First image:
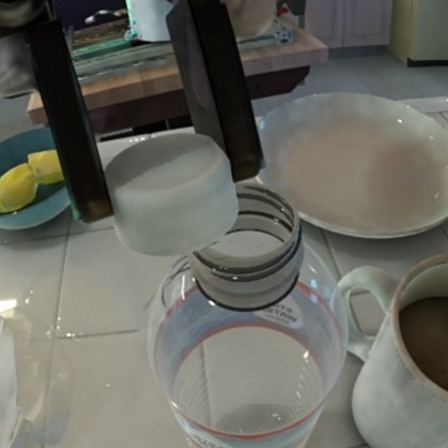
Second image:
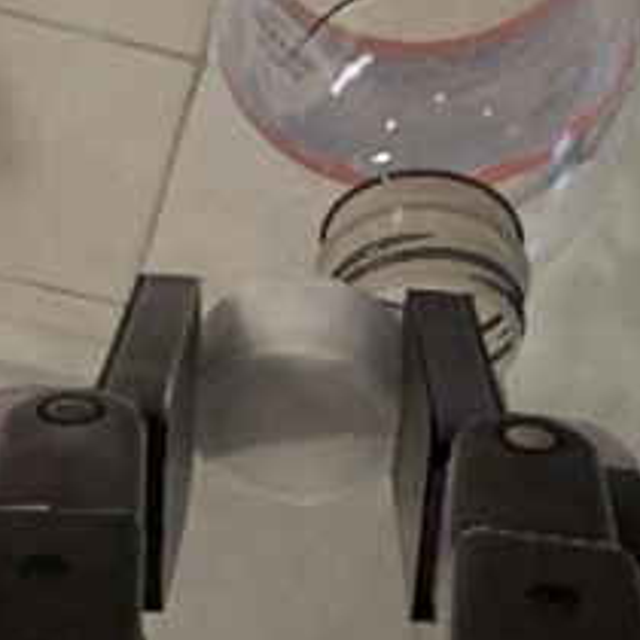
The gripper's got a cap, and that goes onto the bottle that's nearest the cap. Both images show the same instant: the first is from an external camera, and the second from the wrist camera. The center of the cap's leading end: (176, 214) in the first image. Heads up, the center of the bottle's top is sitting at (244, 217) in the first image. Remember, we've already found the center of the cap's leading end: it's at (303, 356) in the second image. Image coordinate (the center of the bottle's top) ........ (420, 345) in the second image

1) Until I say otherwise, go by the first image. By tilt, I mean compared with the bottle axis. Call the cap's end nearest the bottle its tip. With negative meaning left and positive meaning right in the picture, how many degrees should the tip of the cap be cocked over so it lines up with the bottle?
-2°

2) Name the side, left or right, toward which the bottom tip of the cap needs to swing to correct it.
left

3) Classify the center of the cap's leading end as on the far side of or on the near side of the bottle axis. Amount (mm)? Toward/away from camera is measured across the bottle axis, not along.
near side, 1.7 mm

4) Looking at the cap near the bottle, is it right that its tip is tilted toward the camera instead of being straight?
Yes

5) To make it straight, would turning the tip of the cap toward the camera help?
No

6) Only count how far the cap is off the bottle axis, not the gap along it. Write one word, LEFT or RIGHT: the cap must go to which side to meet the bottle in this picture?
RIGHT

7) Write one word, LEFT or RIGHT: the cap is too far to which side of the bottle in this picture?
LEFT
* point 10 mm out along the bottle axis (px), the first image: (242, 181)
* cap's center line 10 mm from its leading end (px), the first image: (166, 173)
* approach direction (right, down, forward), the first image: [0.16, 0.73, 0.66]
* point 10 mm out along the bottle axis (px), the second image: (420, 411)
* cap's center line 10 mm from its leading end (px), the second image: (298, 417)
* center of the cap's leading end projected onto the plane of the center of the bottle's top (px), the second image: (305, 324)
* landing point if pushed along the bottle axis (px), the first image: (179, 231)

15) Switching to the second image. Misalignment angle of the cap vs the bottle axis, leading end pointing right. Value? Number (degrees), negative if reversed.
0
